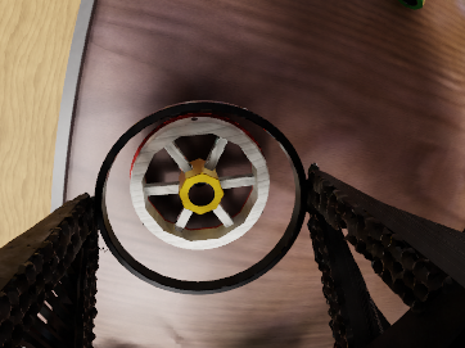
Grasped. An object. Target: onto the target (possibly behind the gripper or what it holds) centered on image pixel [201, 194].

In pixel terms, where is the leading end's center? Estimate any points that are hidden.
(202, 205)
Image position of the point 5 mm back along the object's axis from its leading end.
(203, 211)
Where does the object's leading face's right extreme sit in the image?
(301, 185)
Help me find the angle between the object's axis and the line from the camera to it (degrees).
25
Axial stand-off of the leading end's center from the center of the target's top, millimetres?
29.7 mm
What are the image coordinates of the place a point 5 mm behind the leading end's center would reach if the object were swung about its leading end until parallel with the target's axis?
(203, 211)
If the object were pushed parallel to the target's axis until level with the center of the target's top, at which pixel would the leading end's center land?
(197, 177)
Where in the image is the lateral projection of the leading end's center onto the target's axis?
(206, 226)
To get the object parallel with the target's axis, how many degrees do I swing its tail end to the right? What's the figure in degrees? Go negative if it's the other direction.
0
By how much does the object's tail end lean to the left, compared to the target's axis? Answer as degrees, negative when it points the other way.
0
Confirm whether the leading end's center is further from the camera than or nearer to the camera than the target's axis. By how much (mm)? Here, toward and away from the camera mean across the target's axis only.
8.4 mm nearer
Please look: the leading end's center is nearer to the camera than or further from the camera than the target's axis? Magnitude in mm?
8.4 mm nearer
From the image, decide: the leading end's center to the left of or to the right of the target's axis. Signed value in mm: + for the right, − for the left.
-0.5
